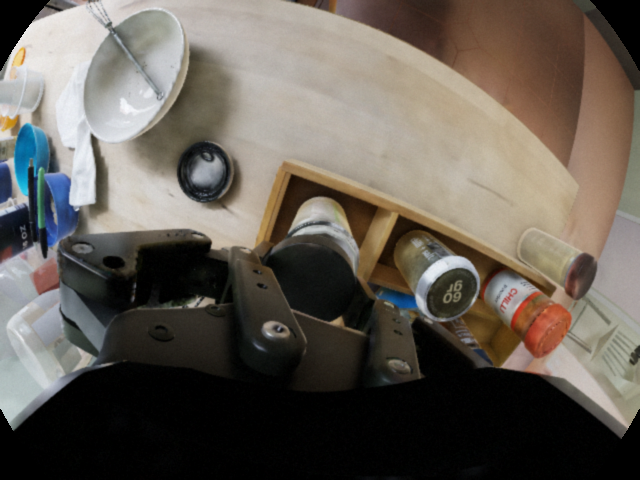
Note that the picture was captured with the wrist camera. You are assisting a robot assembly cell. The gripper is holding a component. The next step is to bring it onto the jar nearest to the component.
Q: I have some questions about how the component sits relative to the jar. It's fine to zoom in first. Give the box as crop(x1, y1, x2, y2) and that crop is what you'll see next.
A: crop(250, 180, 400, 330)
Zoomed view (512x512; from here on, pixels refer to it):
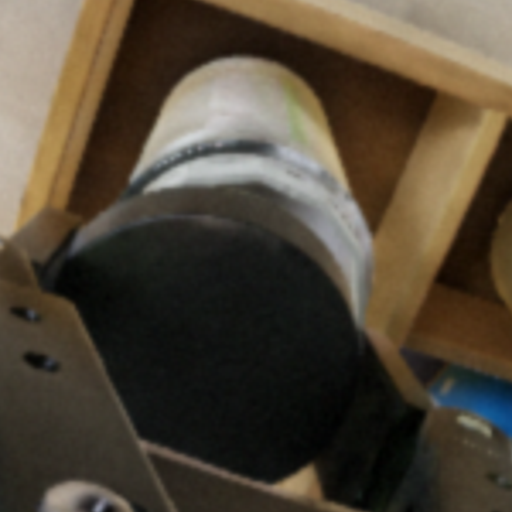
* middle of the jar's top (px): (234,300)
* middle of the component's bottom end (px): (199,333)
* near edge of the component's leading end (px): (210,184)
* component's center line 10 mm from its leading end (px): (195,365)
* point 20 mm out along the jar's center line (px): (232,361)
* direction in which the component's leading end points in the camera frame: [0.02, -0.34, 0.94]
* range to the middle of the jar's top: 13.9 cm
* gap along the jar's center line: 5.0 mm
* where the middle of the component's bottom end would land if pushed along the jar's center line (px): (201,319)

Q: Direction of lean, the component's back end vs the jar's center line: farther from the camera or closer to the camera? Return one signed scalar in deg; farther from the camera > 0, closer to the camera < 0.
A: 1

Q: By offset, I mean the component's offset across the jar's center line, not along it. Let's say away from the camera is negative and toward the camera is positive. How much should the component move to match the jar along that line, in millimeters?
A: +3.9 mm

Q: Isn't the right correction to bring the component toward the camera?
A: Yes

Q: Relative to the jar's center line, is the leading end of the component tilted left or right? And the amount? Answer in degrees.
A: 0°
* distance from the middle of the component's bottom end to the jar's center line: 6.5 mm
